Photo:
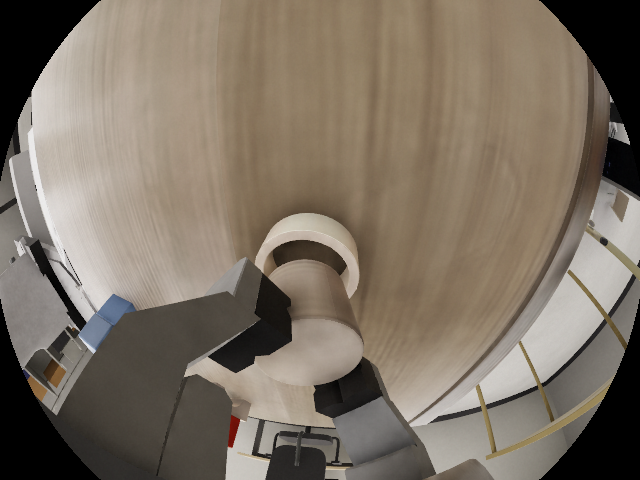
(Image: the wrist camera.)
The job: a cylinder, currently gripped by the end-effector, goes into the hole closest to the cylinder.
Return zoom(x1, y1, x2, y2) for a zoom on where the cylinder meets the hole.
zoom(220, 230, 420, 430)
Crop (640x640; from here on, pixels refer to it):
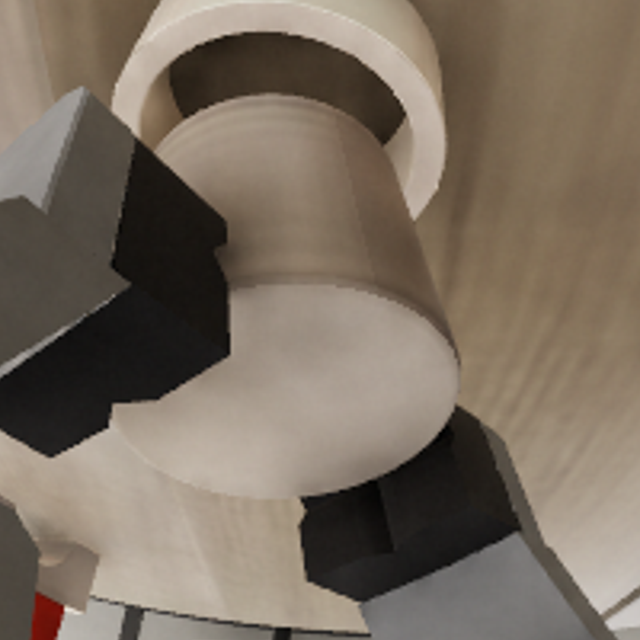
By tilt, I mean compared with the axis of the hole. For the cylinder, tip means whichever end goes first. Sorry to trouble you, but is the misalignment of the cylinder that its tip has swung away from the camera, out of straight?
Yes
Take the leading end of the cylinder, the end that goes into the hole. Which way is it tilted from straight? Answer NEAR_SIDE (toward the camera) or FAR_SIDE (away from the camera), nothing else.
FAR_SIDE
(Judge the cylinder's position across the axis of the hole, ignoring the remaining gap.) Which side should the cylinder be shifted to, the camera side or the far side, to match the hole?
The camera side, 1.9 mm.
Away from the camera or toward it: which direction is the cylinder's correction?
Toward the camera.
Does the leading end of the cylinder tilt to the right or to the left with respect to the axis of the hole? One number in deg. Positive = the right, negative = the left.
-9
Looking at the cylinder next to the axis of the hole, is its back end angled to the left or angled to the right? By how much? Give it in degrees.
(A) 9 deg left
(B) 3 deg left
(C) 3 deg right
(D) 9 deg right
D
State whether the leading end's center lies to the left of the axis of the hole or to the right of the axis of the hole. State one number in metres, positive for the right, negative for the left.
0.0008
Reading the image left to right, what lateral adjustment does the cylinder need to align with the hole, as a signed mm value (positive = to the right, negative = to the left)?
-0.8 mm
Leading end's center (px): (269, 206)
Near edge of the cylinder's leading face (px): (289, 91)
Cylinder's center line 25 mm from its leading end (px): (282, 377)
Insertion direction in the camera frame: [0.08, -0.50, 0.86]
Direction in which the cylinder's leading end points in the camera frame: [-0.10, -0.38, 0.92]
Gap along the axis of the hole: 0.0072 m
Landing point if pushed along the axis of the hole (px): (277, 165)
